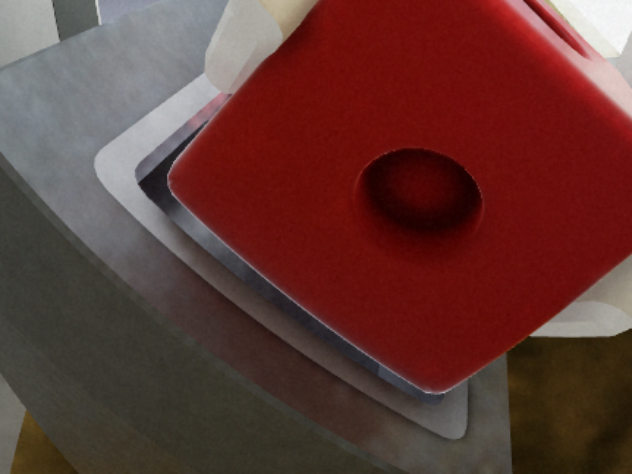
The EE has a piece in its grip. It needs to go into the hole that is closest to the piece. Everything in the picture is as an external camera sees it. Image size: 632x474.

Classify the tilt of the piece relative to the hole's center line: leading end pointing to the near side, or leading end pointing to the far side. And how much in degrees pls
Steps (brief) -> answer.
Leading end at [334, 224]
30 mm back along its center line: [519, 49]
If it were straight, that would be at [518, 50]
The difference has a component of 1.0 px to the far side
At about 1.69 px/mm, that's 1.0 / 1.69 = 0.6 mm
Its back end leans asin(0.6 / 30) = 1° that way, so its leading end points to the near side
=> Near side, 1 deg

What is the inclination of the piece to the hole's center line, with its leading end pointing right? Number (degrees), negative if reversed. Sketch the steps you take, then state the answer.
Leading end at [334, 224]
30 mm back along its center line: [519, 49]
If it were straight, that would be at [518, 50]
The difference has a component of 0.5 px right
At about 9.77 px/mm, that's 0.5 / 9.77 = 0.1 mm
Its back end leans asin(0.1 / 30) = 0° that way
=> 0

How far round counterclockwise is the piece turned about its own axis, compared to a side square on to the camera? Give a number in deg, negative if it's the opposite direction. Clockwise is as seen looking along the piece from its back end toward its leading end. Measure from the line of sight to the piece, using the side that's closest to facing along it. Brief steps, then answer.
Across its leading end, its midline runs from [224, 124] to [444, 308]
Square to the camera, that would run from [238, 115] to [440, 325]
So it's rolled about 12° counterclockwise
=> 12

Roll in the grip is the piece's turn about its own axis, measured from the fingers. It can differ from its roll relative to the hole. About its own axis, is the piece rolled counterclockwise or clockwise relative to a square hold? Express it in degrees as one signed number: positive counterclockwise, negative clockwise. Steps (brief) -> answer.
Across its leading end, its midline runs from [224, 124] to [444, 308]
Square in the fingers, that would run from [223, 124] to [444, 307]
So it's rolled about 1° clockwise
=> -1

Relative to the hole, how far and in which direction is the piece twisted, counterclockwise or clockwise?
It's twisted 2° clockwise.

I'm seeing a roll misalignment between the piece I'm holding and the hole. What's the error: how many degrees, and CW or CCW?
2° CW

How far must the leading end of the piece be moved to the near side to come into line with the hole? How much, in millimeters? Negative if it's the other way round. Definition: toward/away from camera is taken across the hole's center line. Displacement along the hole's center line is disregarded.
-2.8
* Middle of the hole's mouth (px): [330, 212]
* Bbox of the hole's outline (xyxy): [125, 56, 457, 413]
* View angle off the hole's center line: 57 deg
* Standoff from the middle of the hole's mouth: 1.0 mm
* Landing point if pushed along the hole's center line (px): [329, 229]
